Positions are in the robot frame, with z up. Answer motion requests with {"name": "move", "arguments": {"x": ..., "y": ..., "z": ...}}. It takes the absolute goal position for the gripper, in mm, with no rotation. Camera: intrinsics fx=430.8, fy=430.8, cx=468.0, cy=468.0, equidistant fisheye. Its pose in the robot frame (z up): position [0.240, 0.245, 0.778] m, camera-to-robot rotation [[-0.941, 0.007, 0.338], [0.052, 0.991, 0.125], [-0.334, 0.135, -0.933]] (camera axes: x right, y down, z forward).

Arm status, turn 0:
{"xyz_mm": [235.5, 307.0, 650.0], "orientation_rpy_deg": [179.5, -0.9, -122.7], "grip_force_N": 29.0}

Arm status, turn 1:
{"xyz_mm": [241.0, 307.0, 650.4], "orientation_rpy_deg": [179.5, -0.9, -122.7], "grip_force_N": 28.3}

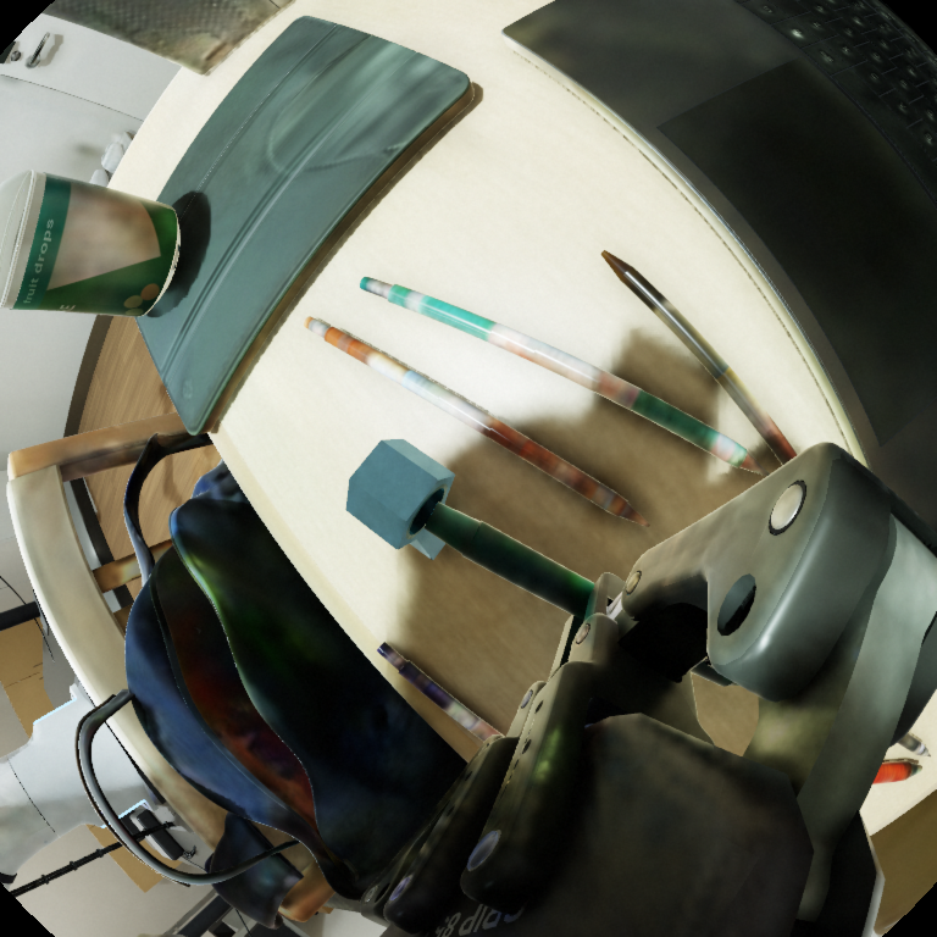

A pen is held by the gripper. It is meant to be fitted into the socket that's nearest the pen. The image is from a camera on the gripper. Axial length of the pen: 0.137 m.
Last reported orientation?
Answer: [179.5, -0.9, -122.7]

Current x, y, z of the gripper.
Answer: [241.0, 307.0, 650.4]
